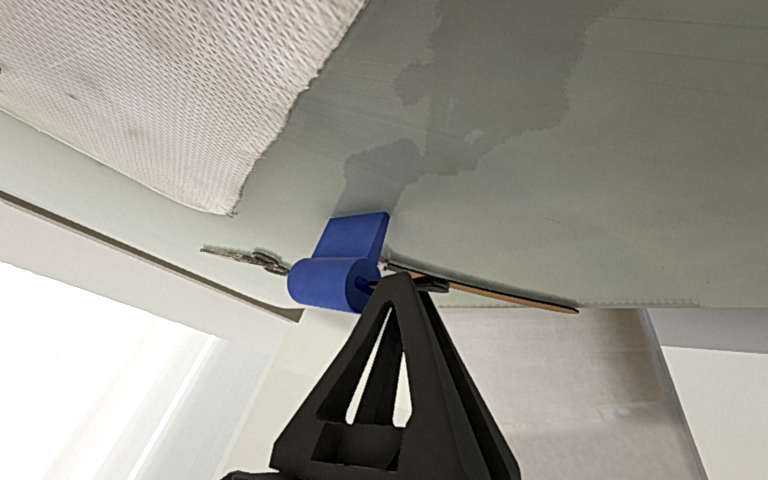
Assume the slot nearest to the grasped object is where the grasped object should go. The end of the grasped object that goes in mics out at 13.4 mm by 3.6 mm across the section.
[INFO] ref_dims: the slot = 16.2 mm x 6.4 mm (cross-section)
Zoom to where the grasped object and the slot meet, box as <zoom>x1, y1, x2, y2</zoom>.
<zoom>310, 200, 460, 350</zoom>
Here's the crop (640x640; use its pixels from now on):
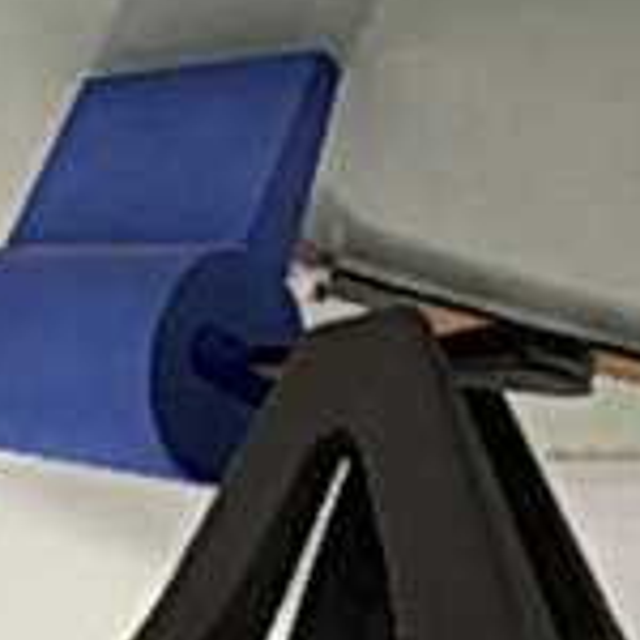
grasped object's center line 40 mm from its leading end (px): (576, 360)
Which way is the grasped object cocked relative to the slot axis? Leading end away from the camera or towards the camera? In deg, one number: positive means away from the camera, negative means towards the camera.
0
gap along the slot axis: 2.0 mm
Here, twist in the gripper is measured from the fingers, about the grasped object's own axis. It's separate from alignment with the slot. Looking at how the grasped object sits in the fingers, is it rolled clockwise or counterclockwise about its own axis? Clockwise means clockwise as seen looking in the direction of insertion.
counterclockwise
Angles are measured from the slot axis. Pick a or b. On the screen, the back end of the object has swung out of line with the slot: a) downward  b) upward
b
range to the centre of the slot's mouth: 14.6 cm
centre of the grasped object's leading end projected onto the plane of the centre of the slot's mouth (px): (261, 366)
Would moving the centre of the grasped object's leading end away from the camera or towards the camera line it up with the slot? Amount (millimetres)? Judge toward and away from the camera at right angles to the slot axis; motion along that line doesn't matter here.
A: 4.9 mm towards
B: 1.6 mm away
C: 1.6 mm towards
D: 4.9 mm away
A
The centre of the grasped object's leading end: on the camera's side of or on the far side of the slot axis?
far side
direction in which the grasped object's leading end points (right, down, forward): [-0.79, 0.12, 0.60]
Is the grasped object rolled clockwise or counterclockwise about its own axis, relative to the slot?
counterclockwise
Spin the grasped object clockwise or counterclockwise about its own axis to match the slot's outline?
clockwise
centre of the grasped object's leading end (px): (273, 367)
